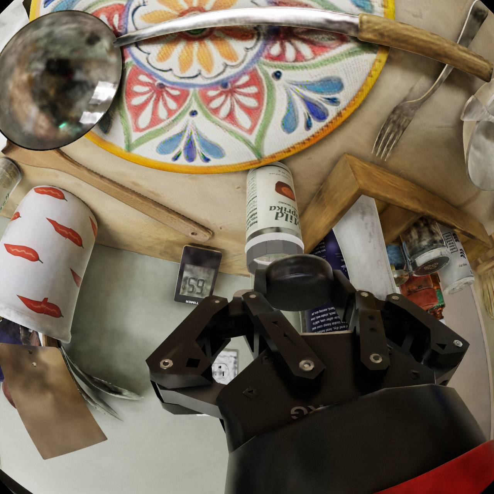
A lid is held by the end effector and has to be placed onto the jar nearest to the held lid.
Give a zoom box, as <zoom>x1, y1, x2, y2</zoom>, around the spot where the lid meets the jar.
<zoom>190, 190, 380, 380</zoom>
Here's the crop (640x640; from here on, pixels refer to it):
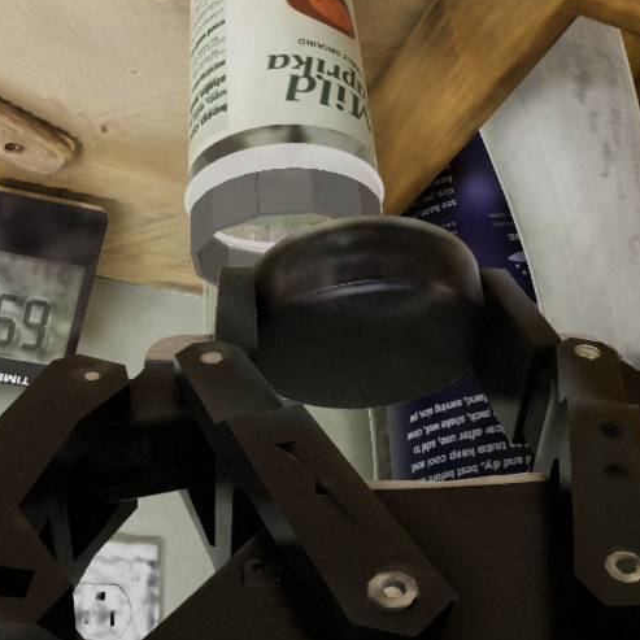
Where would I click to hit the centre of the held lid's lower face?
(361, 291)
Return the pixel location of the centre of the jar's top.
(288, 259)
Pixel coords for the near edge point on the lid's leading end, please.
(360, 213)
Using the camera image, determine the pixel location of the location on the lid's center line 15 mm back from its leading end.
(368, 351)
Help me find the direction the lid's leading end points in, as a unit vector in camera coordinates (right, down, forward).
[0.04, -0.73, 0.68]
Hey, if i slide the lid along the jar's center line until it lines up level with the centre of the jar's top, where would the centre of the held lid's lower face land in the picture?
(356, 241)
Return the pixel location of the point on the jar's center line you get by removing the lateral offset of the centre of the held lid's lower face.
(291, 309)
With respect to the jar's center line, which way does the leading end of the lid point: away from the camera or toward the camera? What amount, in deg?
Away, 11°
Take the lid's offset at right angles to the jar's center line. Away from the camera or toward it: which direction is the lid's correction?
Away from the camera.
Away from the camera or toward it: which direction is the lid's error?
Toward the camera.
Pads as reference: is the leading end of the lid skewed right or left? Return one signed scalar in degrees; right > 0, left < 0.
0
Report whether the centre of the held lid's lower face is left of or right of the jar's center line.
Right
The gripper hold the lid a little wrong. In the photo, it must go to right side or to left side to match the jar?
Left side
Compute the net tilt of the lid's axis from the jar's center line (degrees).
11°
